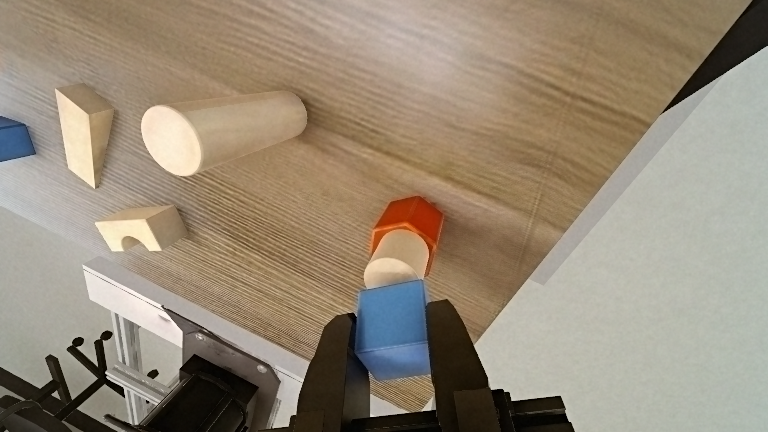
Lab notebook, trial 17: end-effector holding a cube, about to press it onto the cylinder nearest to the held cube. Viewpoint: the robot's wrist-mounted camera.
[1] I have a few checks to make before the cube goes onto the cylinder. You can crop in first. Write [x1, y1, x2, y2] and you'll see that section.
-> [330, 200, 490, 360]
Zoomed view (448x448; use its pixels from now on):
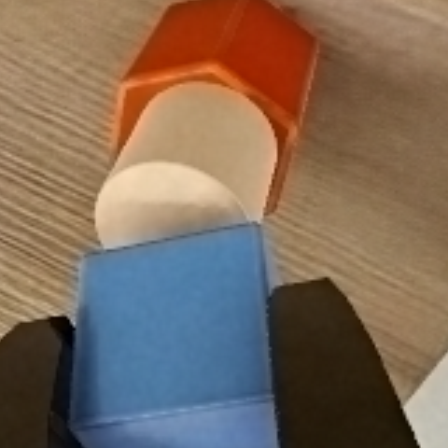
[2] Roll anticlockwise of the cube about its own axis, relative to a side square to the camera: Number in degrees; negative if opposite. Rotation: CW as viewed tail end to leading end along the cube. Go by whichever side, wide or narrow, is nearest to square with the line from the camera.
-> 14
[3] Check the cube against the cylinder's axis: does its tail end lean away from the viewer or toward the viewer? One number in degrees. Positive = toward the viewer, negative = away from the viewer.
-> -10
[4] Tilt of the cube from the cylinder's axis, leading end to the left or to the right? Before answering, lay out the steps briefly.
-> Leading end at (190, 284)
20 mm back along its center line: (195, 399)
If it were straight, that would be at (159, 375)
The difference has a component of 42.8 px to the right
At about 6.83 px/mm, that's 42.8 / 6.83 = 6.3 mm
Its tail end leans asin(6.3 / 20) = 18° that way, so its leading end points to the left
Answer: left
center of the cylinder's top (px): (171, 233)
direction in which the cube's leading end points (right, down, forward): [0.00, -0.65, 0.76]
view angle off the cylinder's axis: 41 deg
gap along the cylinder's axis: 8.2 mm
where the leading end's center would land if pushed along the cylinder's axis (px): (201, 253)
